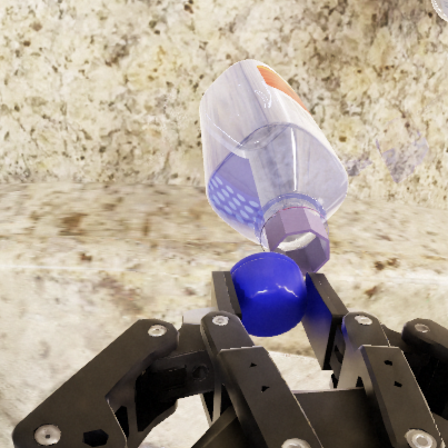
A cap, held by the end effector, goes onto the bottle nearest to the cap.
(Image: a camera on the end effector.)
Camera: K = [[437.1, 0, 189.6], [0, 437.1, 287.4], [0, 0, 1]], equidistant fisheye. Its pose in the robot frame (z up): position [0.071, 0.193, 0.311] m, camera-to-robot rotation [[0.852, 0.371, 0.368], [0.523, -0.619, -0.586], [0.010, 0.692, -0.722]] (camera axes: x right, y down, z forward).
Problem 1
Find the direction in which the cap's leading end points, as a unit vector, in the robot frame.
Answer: [0.00, 0.00, -1.00]
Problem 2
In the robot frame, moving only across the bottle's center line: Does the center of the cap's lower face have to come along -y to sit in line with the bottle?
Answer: No
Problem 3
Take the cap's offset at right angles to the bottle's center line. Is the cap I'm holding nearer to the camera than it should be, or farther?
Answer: It's farther than it should be.
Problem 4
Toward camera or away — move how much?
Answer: 3.6 mm toward the camera.
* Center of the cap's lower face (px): [263, 279]
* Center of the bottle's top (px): [300, 255]
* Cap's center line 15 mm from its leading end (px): [268, 305]
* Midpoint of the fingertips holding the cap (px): [265, 296]
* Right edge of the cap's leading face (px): [300, 270]
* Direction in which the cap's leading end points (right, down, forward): [-0.01, -0.69, 0.72]
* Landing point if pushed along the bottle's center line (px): [261, 271]
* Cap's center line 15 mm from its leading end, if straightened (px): [268, 305]
